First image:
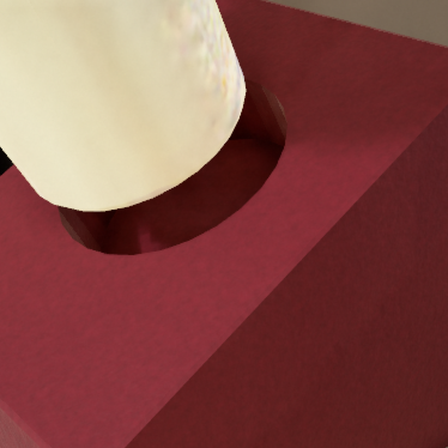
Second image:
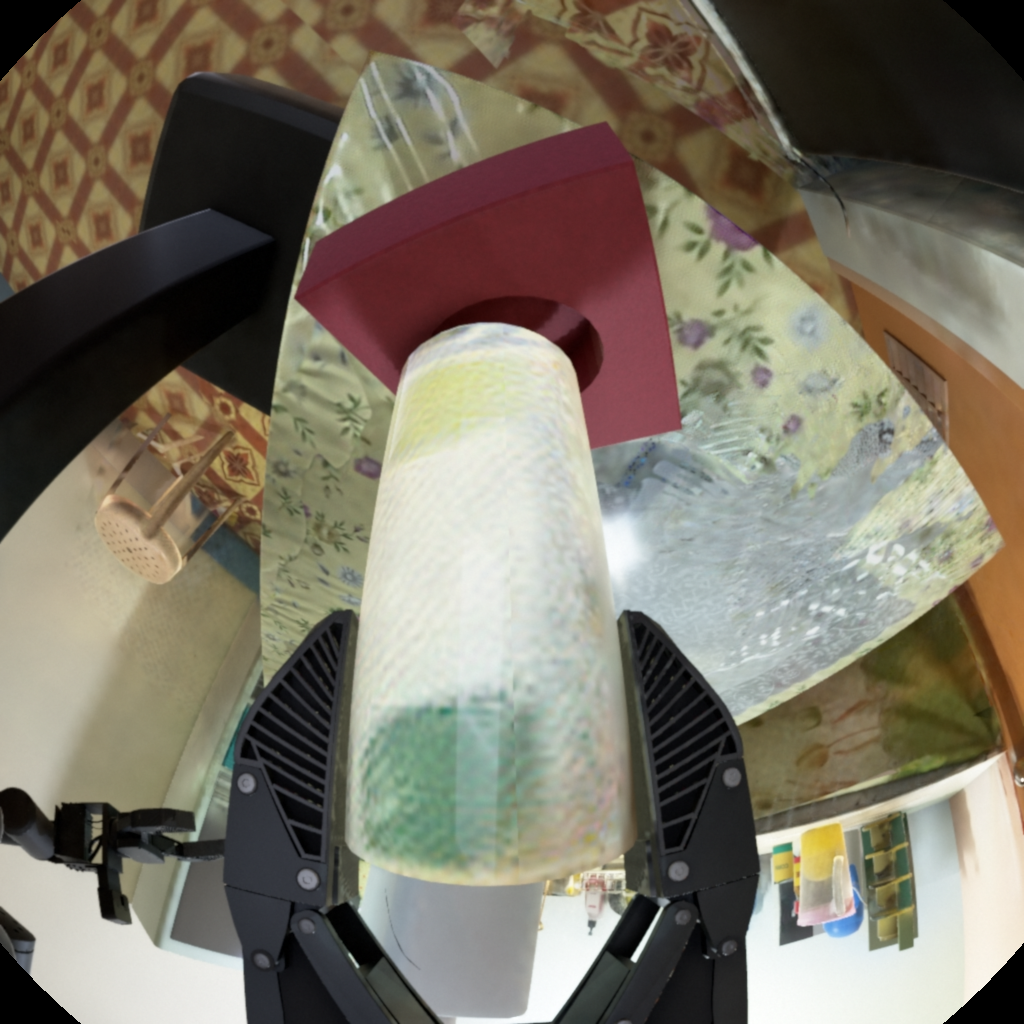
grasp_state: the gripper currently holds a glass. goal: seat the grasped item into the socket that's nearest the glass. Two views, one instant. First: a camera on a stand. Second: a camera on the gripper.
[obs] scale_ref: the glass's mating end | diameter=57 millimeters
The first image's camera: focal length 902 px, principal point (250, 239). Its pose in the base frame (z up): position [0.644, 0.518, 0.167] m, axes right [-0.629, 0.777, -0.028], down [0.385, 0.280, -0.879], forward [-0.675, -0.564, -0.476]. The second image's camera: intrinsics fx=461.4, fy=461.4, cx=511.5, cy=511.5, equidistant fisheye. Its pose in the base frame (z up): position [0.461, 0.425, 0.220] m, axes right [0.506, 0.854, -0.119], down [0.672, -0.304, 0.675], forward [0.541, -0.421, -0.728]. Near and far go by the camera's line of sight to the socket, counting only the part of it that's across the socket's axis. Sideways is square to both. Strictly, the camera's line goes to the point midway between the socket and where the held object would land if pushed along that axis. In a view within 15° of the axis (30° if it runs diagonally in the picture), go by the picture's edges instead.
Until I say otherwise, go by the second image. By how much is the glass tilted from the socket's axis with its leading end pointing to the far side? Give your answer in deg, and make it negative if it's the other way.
1
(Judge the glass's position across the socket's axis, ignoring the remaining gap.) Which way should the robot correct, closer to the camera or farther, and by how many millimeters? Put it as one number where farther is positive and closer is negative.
-3 mm
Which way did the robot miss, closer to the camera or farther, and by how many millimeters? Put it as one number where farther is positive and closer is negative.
+3 mm
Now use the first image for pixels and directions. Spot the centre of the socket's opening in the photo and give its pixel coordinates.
(169, 158)
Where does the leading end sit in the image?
(140, 133)
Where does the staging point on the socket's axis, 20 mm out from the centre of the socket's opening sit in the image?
(131, 94)
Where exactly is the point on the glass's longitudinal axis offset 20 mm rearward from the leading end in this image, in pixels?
(101, 65)
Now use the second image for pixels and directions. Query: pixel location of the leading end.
(488, 381)
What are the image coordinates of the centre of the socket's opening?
(514, 364)
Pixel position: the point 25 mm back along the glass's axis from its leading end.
(487, 447)
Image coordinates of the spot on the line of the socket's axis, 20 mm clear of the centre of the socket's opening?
(517, 414)
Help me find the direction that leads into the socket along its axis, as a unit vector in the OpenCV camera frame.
[-0.05, -0.92, 0.39]
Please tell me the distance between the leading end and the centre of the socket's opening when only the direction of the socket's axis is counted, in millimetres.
5
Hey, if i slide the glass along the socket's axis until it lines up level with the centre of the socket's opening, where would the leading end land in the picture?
(488, 371)
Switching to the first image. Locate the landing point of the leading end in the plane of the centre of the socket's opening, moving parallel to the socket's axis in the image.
(148, 146)
